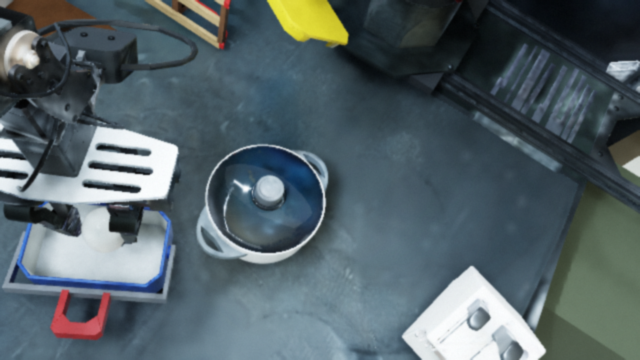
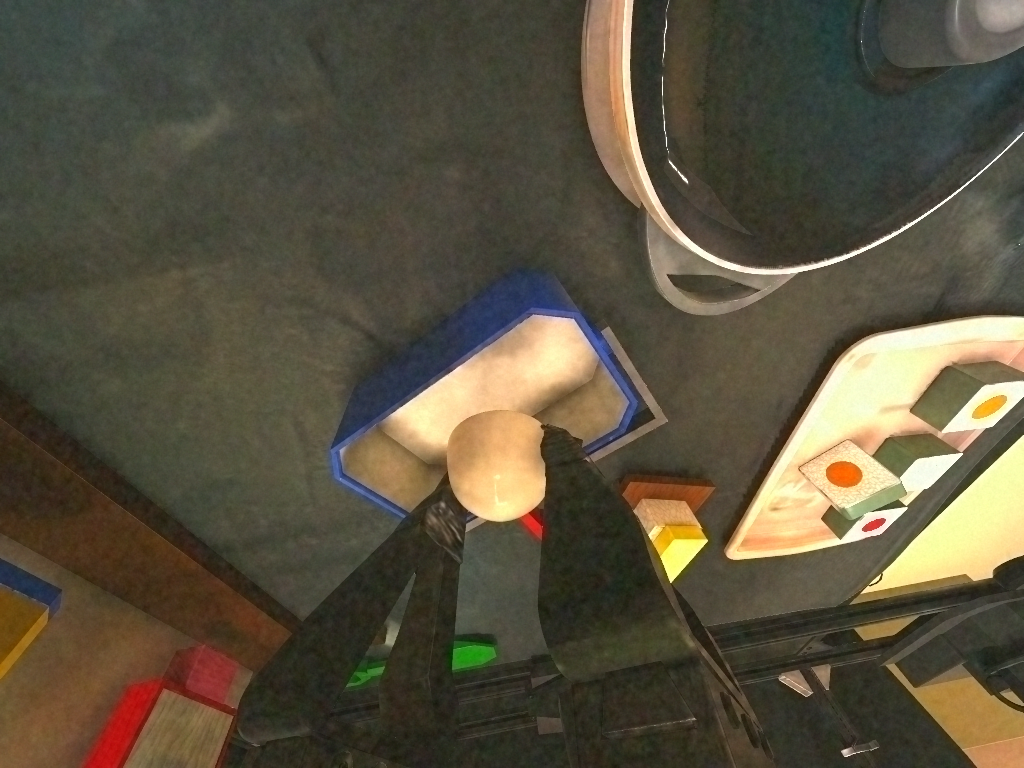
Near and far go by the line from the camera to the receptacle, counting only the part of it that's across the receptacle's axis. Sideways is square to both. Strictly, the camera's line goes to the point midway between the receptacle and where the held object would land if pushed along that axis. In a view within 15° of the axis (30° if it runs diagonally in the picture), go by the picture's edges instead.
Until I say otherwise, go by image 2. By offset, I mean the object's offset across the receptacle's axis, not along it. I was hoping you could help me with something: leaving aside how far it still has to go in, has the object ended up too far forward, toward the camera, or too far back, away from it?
forward

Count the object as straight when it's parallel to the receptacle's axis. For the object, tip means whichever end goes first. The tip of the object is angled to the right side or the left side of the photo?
It is angled to the right side.

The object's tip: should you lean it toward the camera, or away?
away

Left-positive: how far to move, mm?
5.7 mm

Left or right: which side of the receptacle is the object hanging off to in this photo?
right
